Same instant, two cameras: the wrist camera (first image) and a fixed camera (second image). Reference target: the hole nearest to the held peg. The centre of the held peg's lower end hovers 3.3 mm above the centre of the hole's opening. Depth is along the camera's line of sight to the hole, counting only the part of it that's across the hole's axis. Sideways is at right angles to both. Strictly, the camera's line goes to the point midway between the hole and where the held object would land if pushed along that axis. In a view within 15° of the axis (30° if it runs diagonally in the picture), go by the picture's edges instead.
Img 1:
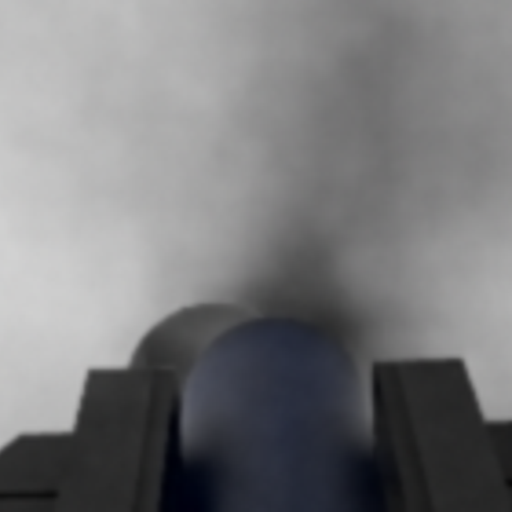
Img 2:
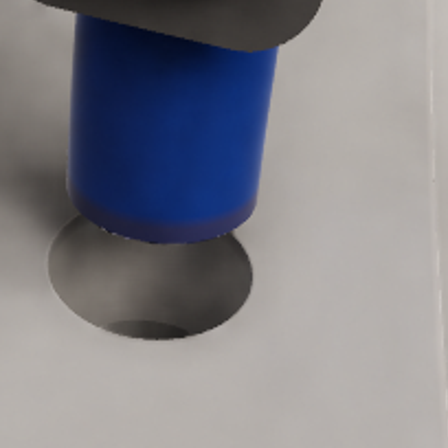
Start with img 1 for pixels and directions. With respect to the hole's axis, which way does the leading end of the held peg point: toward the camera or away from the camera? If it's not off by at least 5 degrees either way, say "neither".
neither
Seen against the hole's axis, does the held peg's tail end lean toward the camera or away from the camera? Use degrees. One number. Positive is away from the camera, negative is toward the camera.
-3
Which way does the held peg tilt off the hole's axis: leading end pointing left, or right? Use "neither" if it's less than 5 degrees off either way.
neither
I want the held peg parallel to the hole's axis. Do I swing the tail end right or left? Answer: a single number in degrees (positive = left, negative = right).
4
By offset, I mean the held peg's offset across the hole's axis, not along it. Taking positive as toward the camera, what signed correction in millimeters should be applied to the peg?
-1 mm
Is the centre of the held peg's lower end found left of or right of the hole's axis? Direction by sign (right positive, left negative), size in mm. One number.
5
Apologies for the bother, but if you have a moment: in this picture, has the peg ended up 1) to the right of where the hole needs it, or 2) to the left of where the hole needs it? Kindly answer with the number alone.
1
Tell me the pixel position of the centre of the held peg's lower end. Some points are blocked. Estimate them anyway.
(275, 406)
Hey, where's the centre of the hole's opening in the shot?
(218, 395)
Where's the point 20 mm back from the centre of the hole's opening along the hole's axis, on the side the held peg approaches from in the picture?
(196, 480)
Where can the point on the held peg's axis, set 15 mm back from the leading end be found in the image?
(278, 464)
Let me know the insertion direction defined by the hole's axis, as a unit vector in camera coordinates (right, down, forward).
[0.11, -0.07, 0.99]
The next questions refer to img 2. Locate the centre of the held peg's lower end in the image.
(162, 192)
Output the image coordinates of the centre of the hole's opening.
(150, 264)
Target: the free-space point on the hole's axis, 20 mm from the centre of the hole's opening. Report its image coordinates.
(172, 42)
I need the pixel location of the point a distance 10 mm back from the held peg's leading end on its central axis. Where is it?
(171, 81)
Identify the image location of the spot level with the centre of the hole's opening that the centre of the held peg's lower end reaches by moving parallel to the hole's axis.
(159, 224)
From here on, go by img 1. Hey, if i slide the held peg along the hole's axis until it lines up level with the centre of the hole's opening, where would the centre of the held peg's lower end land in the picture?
(277, 394)
